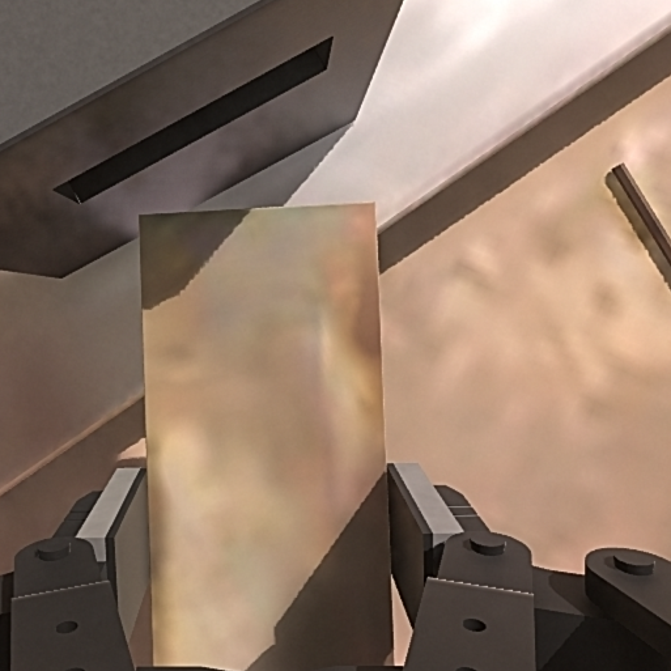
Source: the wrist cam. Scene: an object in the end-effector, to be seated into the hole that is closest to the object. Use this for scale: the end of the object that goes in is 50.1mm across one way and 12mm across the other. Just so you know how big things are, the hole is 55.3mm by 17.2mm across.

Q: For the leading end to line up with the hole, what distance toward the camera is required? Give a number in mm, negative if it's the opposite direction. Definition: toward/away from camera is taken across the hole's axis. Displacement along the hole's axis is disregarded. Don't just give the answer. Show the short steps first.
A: Leading end at (256, 211), hole at (196, 126)
Gap along the axis ≈ 15.6 mm
Pushed straight in, it lands at (222, 149)
Its miss has a component of 32.3 px away from the camera
Scale that way ≈ 1.29 px/mm
Offset = 32.3 / 1.29 = 25.0 mm
So: 25.0
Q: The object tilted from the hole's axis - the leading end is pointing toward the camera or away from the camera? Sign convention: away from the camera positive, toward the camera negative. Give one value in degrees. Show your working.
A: If it were straight, the object would be seen about 82° from end-on
It's seen about 83° from end-on
Its tail end leans 83 - 82 = 1° away from the camera, so its leading end points toward the camera
So: -1
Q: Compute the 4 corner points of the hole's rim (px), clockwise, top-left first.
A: (51, 189), (333, 34), (326, 69), (79, 204)
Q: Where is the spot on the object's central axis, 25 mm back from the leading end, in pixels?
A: (261, 325)
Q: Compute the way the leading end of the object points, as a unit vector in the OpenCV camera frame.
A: [-0.05, -1.00, 0.03]
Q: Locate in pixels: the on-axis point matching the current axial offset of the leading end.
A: (236, 200)
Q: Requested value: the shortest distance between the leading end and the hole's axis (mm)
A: 25.1 mm
